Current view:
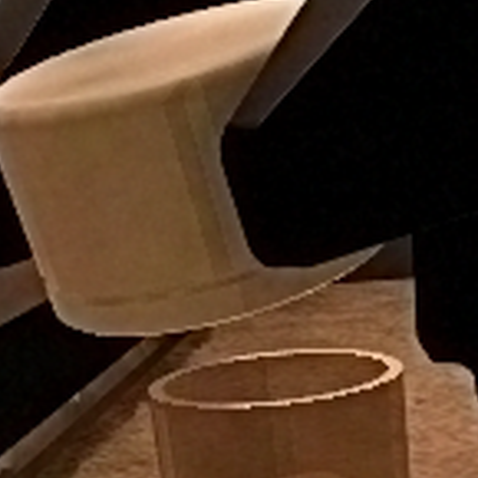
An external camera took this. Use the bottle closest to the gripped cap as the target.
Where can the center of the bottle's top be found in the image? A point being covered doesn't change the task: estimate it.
(275, 375)
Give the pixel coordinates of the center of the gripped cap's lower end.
(226, 262)
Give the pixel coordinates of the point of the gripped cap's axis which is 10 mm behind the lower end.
(193, 153)
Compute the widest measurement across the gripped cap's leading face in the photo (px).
353
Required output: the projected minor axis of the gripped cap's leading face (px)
106
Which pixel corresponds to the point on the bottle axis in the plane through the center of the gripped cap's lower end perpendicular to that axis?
(262, 255)
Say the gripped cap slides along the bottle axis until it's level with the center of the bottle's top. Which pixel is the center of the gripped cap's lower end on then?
(240, 385)
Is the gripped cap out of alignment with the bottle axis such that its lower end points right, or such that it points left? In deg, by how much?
9.7 degrees right
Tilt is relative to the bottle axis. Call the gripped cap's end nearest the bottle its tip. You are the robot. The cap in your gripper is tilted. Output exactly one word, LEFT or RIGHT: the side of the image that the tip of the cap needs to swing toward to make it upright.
LEFT
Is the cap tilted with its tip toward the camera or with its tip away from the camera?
It's tilted 10.6° with its tip away from the camera.
